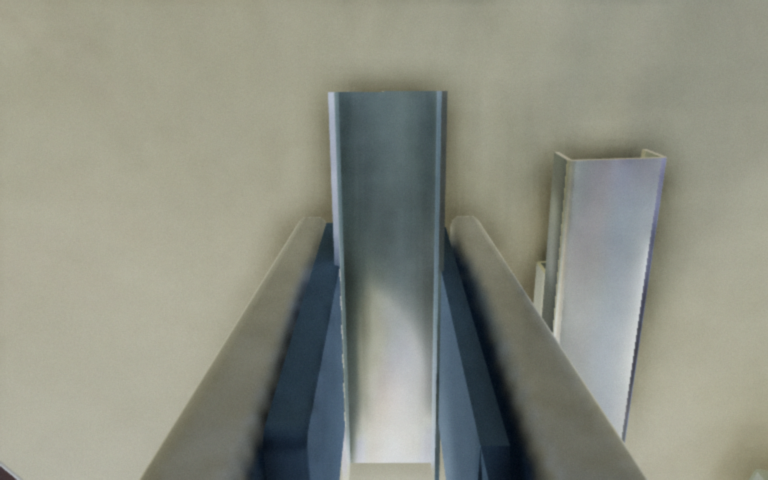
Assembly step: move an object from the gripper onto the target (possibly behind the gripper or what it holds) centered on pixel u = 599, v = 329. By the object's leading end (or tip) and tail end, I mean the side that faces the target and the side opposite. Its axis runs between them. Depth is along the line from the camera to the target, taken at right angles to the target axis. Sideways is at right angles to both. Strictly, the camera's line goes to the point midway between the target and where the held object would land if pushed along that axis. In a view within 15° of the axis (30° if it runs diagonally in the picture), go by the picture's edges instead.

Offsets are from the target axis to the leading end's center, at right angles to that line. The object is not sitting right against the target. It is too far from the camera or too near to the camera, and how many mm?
Too near to the camera, by 19 mm.

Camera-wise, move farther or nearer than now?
Farther

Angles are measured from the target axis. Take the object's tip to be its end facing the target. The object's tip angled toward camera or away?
away

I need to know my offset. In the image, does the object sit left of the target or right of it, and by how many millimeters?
Left of it, 24 mm

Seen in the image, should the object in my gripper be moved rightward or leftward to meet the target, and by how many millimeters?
Rightward, 24 mm

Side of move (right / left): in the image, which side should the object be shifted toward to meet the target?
Right

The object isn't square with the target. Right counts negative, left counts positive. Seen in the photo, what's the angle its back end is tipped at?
-2°
